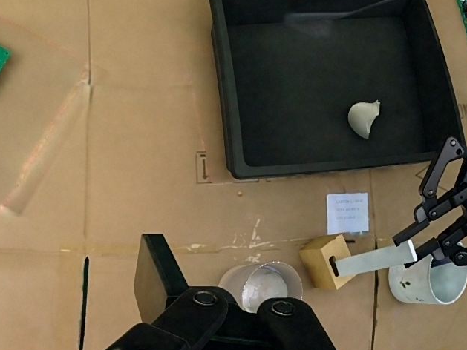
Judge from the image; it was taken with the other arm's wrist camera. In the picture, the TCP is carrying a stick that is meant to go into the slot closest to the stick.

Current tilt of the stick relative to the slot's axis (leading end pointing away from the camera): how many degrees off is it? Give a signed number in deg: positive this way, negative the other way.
5

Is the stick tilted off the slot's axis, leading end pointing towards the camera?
no

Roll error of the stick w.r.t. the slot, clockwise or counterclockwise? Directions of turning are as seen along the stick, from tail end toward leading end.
clockwise

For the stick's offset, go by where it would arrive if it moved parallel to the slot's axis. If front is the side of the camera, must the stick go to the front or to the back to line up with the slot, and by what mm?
To the front, 2.8 mm.

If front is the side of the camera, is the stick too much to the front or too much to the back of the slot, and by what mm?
Too much to the back, 2.8 mm.

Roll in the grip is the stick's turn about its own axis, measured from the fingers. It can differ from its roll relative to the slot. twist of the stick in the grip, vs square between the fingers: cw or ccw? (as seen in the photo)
cw

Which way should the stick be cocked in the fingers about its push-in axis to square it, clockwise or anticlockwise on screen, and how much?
anticlockwise, 10°

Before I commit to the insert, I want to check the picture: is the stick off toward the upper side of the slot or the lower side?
It's off toward the lower side in the picture.

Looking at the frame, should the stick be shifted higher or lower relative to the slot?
Higher

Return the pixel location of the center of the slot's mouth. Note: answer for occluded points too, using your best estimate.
(334, 266)

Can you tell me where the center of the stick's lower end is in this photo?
(338, 268)

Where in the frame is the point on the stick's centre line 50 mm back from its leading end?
(359, 263)

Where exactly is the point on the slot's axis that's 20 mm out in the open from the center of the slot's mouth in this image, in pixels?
(344, 266)

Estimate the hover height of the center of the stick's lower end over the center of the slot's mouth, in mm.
4.1 mm
